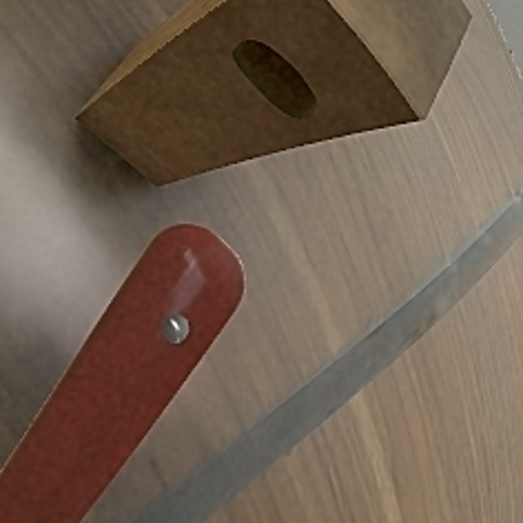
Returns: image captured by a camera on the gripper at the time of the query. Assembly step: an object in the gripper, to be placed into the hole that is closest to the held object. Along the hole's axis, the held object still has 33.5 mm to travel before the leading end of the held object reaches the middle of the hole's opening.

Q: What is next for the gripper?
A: Tilt the object's tail end 4 degrees nearer to the camera, pivoting on its leading end. Move the object 7 mm to the left and 1 mm nearer to the camera. Then push it straight in.
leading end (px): [218, 240]
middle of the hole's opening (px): [276, 80]
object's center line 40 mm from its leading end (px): [76, 448]
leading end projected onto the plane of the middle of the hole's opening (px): [308, 107]
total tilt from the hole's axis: 4 degrees
